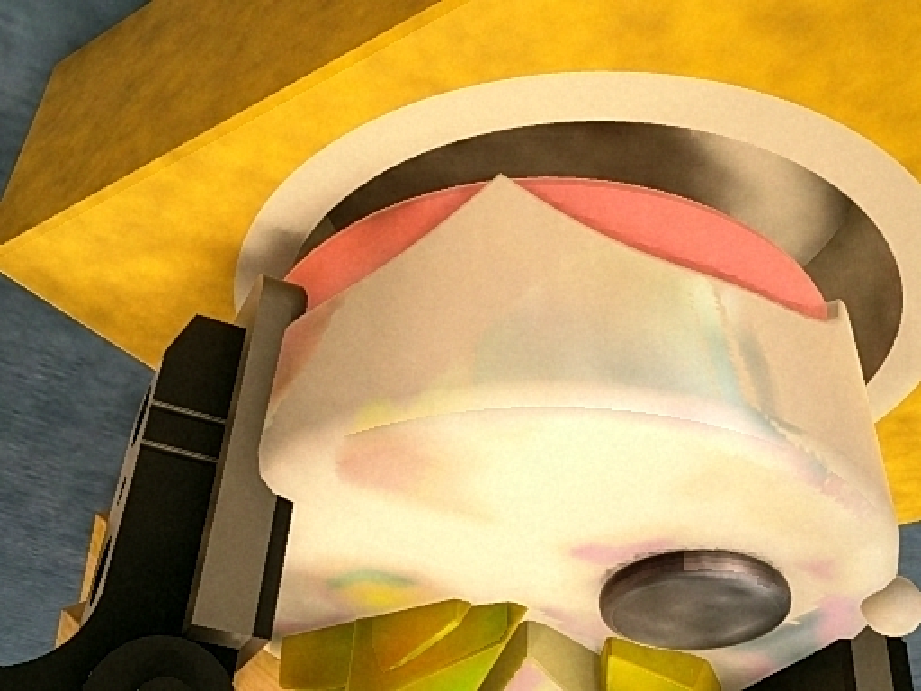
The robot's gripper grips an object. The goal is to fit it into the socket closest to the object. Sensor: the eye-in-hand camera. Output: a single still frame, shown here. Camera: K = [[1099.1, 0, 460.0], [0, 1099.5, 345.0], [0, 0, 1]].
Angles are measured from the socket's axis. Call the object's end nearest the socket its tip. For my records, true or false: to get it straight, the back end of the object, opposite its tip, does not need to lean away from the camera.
False
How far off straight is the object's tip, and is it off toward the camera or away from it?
3°, away from the camera
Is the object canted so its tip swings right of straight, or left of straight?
Left
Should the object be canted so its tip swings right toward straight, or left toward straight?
Right
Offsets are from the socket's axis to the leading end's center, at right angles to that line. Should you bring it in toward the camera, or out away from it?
In toward the camera
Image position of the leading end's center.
(540, 375)
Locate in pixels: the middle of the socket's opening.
(584, 342)
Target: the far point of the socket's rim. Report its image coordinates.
(580, 484)
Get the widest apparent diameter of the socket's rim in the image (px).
618
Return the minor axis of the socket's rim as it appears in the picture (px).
363
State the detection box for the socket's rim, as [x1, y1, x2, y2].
[285, 120, 902, 484]
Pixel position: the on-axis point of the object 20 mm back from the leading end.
(542, 524)
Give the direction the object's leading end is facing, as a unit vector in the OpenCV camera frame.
[0.03, -0.79, 0.61]
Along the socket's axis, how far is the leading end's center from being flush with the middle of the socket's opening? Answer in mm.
4 mm
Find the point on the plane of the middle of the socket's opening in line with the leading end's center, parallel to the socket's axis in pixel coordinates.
(541, 350)
